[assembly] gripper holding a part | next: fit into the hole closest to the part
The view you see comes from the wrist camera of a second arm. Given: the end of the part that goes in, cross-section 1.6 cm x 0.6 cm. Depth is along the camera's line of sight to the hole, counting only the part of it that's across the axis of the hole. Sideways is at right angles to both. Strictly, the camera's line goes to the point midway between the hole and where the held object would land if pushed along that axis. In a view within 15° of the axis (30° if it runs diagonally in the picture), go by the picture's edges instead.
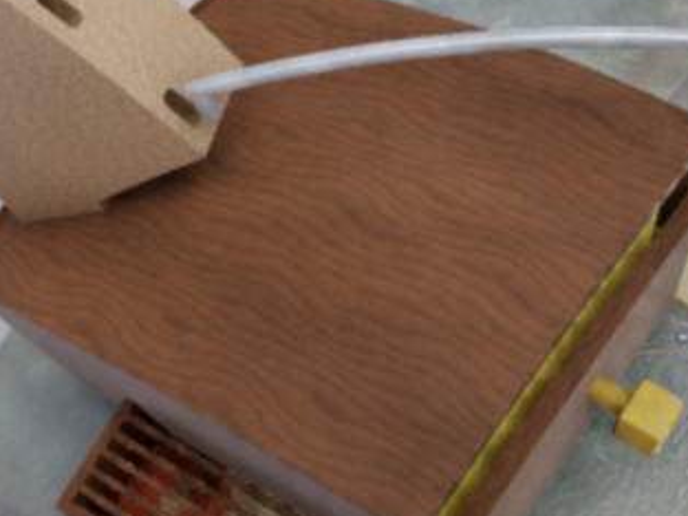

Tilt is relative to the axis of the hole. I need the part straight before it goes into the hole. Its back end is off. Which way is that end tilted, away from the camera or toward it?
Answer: Away from the camera.

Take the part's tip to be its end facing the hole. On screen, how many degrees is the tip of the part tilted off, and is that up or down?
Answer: 8°, up

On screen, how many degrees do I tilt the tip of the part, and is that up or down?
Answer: 8°, down

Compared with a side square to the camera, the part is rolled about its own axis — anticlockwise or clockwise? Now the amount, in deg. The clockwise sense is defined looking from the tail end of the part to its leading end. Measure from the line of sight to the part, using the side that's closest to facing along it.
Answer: 35° anticlockwise
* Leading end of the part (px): [195, 102]
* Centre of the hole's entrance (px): [182, 108]
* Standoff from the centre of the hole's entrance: 5 mm
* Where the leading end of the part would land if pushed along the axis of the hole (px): [182, 108]
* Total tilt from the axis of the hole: 14°
